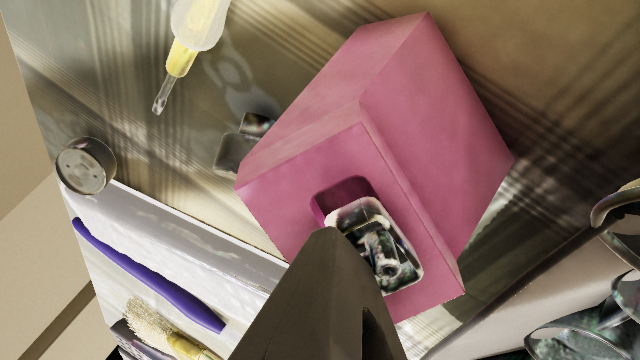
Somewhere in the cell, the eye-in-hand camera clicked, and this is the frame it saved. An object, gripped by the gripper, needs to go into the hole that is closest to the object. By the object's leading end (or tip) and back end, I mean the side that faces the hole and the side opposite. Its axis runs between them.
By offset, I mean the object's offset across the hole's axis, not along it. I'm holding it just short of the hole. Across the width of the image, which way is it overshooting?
To the right.
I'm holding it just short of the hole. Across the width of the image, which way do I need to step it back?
To the left.
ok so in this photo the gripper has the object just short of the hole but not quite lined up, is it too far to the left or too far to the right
too far to the right
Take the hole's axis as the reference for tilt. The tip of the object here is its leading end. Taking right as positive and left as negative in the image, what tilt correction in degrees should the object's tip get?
5.1°
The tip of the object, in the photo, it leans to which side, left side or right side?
left
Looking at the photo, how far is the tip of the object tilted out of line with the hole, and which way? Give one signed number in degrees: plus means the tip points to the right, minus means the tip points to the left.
-5.1°
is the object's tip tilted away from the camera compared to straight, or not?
no
